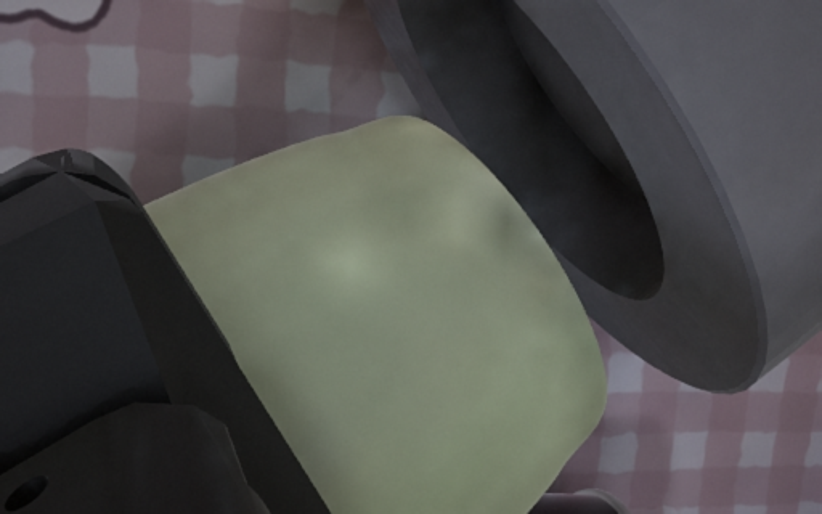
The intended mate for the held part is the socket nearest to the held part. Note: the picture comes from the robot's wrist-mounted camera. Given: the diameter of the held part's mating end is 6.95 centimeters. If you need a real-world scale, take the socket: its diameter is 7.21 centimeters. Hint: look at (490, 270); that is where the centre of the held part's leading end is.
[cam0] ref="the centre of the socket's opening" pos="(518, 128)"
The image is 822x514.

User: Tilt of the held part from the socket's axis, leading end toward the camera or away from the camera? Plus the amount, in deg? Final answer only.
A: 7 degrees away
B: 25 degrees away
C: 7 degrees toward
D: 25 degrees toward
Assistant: A
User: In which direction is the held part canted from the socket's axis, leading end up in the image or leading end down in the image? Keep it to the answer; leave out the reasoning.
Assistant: down
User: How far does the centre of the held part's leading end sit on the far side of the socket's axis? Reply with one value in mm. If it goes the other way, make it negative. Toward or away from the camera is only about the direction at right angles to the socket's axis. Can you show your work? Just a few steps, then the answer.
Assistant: Leading end at (490, 270), socket at (518, 128)
Gap along the axis ≈ 18.3 mm
Pushed straight in, it lands at (576, 206)
Its miss has a component of 0.8 px toward the camera
Scale that way ≈ 1.7 px/mm
Offset = 0.8 / 1.7 = 0.5 mm
=> -0.5
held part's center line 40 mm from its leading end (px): (288, 405)
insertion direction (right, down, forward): [0.80, -0.58, 0.12]
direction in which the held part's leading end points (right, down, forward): [0.81, -0.53, 0.25]
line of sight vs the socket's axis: 74 degrees
